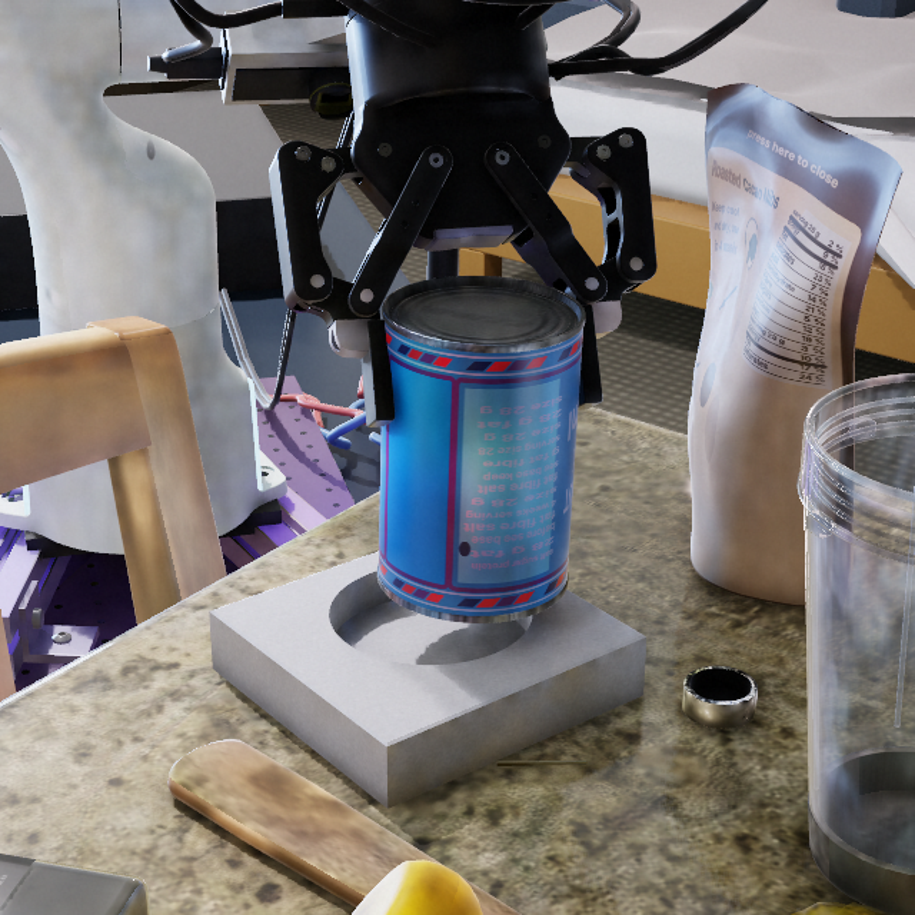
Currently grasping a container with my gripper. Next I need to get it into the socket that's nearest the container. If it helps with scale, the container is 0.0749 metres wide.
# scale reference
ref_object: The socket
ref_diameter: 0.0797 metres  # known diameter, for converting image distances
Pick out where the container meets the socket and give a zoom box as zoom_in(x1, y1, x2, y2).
zoom_in(190, 210, 700, 720)
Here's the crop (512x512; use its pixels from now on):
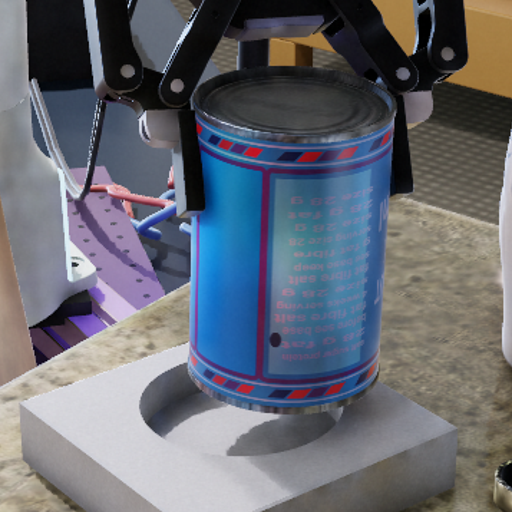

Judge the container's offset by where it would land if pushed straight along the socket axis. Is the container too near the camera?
No

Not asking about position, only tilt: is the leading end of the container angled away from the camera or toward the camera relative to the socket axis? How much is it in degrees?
toward, 1 deg

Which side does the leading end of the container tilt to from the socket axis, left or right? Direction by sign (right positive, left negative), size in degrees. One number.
-2

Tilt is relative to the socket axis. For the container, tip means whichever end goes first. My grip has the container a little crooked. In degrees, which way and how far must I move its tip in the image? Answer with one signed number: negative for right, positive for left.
-2°
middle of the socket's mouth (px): (241, 402)
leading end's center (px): (283, 368)
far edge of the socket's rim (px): (242, 353)
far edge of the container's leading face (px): (282, 325)
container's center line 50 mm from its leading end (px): (288, 251)
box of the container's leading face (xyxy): [187, 325, 379, 414]
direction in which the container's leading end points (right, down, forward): [-0.03, 0.91, 0.41]
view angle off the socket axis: 60 deg
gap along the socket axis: 12.9 mm
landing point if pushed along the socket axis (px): (283, 396)
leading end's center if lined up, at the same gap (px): (241, 373)
